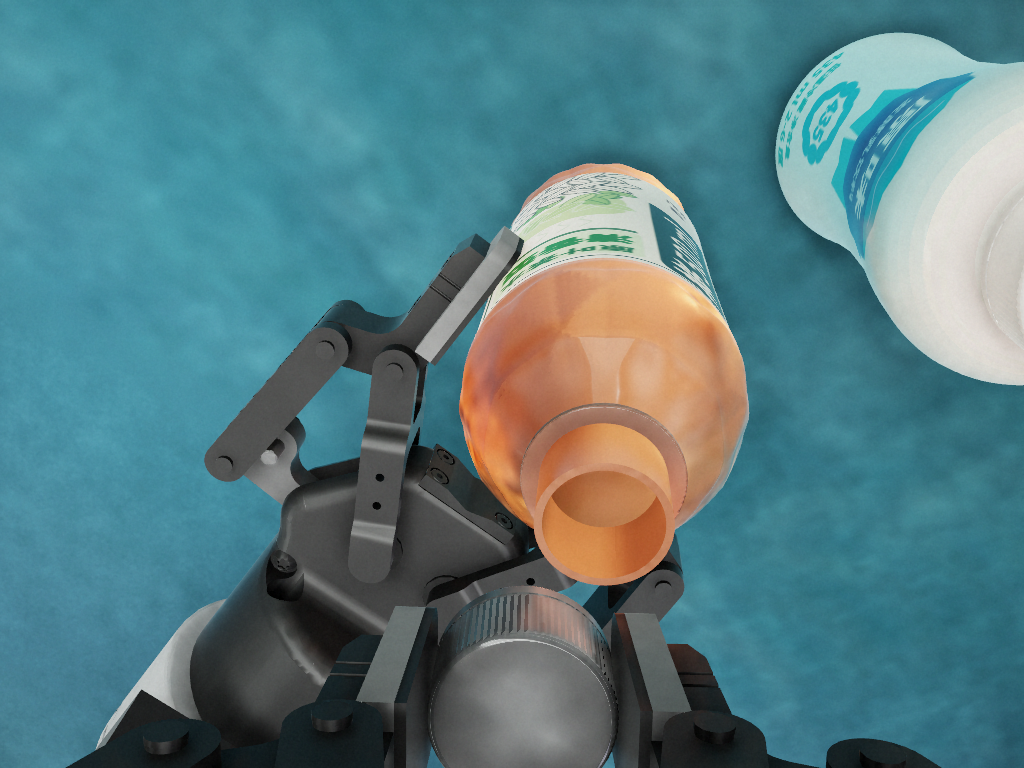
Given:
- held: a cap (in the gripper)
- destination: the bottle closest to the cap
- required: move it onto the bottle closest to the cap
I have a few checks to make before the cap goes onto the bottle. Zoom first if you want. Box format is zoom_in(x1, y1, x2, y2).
zoom_in(340, 338, 770, 768)
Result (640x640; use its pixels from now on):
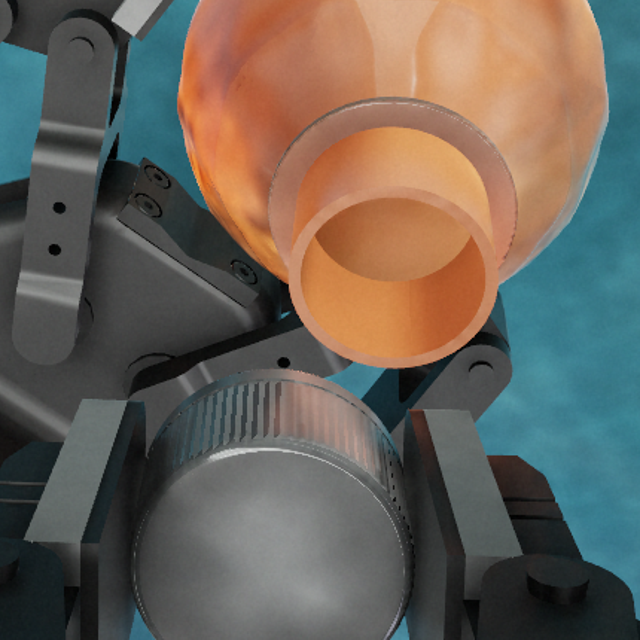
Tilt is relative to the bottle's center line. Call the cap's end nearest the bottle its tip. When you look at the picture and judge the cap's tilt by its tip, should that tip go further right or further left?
The tip should go further right.
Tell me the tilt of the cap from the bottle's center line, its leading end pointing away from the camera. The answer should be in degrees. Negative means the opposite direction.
11
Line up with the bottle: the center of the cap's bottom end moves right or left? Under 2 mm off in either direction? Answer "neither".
right
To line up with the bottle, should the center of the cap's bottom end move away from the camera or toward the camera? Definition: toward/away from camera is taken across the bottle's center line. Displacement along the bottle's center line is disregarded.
toward
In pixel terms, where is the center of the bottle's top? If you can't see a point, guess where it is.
(392, 279)
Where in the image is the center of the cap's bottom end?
(273, 490)
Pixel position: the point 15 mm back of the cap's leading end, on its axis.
(271, 562)
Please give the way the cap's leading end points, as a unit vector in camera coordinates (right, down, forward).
[0.02, -0.21, 0.98]
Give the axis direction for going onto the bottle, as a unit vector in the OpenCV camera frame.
[0.08, -0.38, 0.92]
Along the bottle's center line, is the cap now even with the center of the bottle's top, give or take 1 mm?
no
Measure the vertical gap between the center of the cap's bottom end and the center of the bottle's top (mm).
17.0 mm
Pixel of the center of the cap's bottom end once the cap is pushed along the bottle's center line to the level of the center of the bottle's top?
(282, 401)
